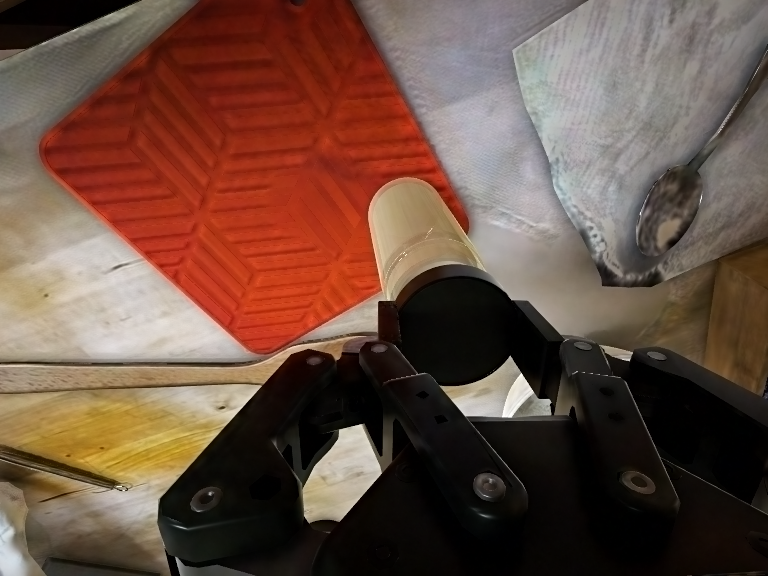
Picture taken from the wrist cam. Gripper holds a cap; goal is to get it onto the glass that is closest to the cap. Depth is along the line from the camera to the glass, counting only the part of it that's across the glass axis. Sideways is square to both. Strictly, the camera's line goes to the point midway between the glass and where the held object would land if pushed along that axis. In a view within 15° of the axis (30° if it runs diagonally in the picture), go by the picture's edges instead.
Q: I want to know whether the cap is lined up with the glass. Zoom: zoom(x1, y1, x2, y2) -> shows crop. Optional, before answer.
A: zoom(340, 190, 550, 400)
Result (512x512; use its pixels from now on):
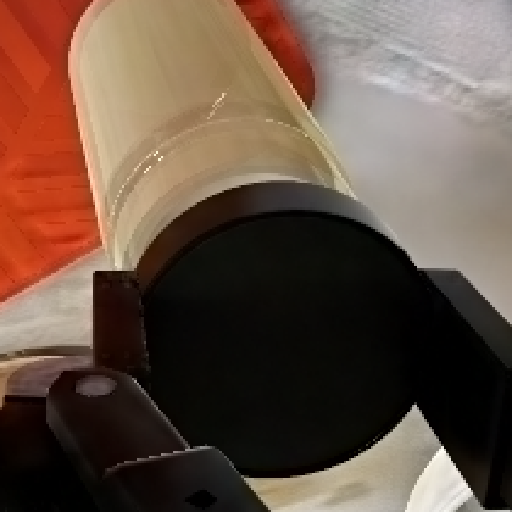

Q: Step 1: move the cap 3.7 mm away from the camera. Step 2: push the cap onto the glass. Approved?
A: No. That move goes the wrong way. Tilt the cap's rear end 9 degrees away from the camera, pivoting on its leading end. Shift the cap 3.7 mm towards the camera. Then push it straight on.
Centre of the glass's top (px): [247, 271]
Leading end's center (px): [269, 316]
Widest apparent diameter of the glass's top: 258 px
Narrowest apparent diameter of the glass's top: 205 px
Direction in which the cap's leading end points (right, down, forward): [-0.03, -0.41, 0.91]
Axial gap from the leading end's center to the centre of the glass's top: 9.3 mm
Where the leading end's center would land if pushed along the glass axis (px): [256, 285]
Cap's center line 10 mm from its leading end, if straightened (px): [284, 353]
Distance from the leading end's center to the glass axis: 3.7 mm
